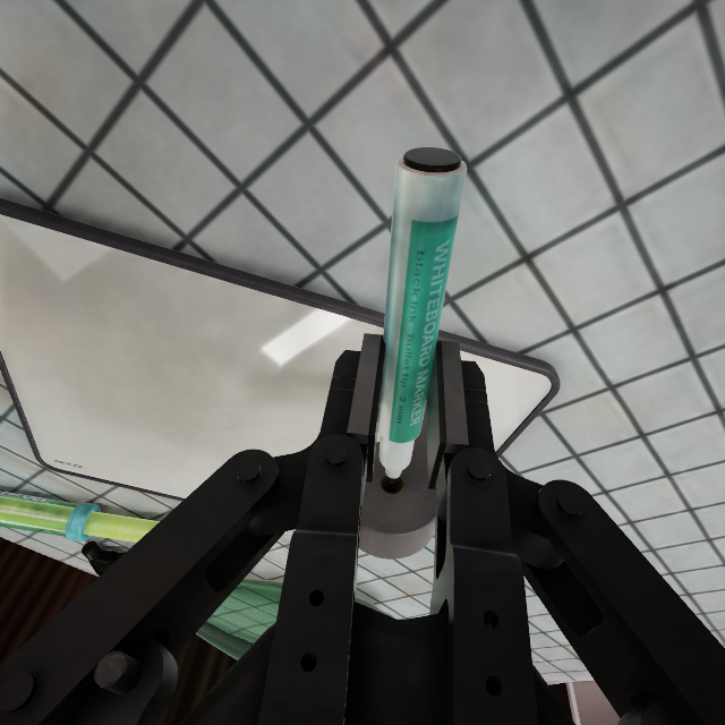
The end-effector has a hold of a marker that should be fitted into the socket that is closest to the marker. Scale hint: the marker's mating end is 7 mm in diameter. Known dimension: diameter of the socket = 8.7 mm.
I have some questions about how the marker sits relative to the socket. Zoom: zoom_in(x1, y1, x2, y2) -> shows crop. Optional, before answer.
zoom_in(330, 420, 450, 540)
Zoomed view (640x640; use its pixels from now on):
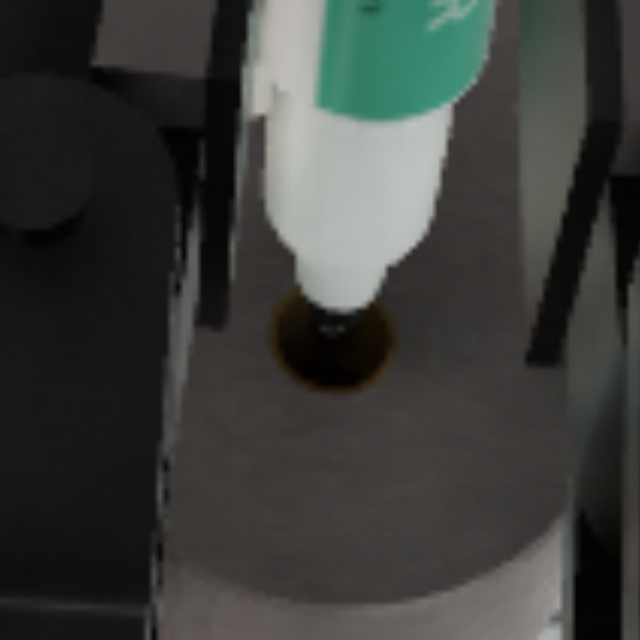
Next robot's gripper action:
It's lined up and straight, so guide it straight in.
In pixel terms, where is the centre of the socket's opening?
(332, 337)
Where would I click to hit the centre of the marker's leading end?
(332, 326)
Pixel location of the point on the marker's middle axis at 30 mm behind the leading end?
(363, 75)
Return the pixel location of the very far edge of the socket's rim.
(339, 287)
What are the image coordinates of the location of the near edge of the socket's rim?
(325, 387)
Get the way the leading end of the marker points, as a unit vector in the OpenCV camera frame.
[-0.02, 0.73, 0.68]
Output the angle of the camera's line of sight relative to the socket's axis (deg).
32°
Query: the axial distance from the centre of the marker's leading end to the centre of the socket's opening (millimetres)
2.3 mm
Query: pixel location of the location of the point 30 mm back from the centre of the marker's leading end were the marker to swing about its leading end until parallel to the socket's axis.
(366, 76)
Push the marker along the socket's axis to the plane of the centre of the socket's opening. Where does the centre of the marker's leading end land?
(330, 342)
